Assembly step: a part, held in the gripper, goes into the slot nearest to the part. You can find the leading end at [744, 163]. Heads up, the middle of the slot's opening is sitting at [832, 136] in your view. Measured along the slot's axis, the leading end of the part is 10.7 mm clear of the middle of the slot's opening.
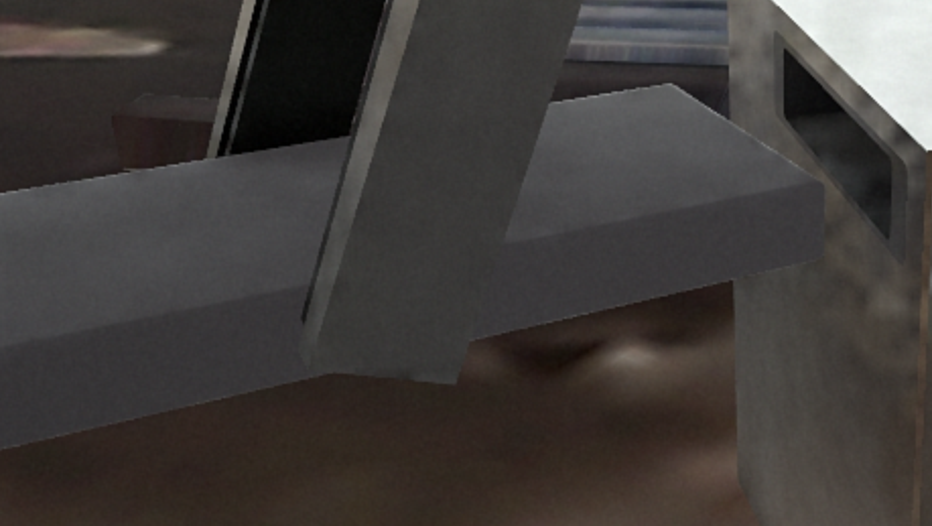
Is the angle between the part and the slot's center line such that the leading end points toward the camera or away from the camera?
Away
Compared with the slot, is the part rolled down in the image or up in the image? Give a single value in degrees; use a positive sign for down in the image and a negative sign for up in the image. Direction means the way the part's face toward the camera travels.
-1
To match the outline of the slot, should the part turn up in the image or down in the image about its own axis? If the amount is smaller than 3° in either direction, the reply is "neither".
neither
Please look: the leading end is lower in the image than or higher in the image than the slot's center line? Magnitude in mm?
Lower, 1.9 mm
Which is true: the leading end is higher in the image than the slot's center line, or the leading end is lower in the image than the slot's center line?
Lower
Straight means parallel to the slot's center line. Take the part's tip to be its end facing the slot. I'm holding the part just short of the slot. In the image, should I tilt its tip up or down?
Down
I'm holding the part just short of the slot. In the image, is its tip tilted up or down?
Up
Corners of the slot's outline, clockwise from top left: [783, 45], [892, 159], [890, 243], [783, 117]
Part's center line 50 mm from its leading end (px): [300, 250]
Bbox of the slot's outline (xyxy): [783, 45, 892, 243]
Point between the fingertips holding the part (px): [317, 257]
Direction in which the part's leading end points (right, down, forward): [0.88, -0.19, 0.44]
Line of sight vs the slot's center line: 73°
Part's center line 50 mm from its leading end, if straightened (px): [290, 220]
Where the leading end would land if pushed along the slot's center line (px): [833, 152]
